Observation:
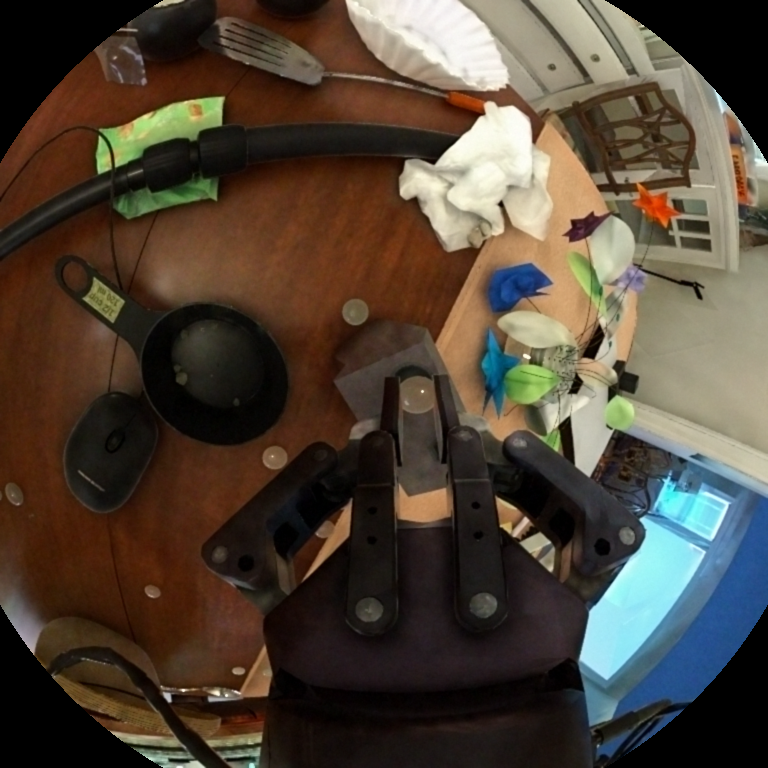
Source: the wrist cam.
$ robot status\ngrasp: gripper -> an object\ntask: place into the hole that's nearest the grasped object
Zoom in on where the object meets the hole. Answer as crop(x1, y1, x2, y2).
crop(370, 300, 470, 400)
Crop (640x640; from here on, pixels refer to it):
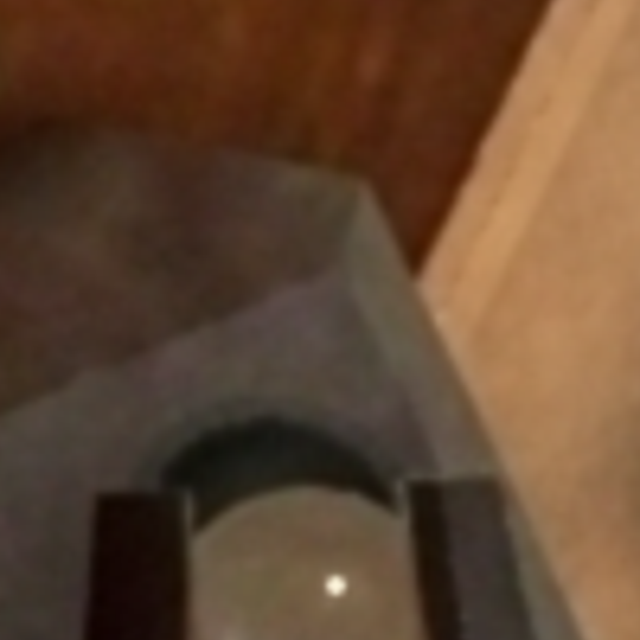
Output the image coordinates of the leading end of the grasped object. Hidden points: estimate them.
(301, 577)
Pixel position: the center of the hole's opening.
(269, 533)
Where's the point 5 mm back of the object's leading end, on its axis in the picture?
(304, 617)
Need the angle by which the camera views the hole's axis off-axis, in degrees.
27
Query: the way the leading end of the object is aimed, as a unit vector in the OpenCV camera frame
[0.06, -0.57, 0.82]
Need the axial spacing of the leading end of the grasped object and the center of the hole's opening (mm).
20.1
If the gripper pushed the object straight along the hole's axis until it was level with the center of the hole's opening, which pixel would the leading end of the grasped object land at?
(327, 467)
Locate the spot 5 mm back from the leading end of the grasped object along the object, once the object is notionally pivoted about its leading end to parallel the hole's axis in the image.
(294, 609)
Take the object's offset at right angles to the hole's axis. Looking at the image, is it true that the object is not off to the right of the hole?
No
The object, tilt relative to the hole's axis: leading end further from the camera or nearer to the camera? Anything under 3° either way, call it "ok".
nearer
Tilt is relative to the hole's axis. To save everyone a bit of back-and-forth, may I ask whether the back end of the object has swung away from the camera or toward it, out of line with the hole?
Away
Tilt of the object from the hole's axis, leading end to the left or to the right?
left
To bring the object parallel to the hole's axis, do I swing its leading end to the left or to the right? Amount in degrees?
10° right
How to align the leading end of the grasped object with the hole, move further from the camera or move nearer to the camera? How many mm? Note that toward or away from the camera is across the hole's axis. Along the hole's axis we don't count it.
7.3 mm further
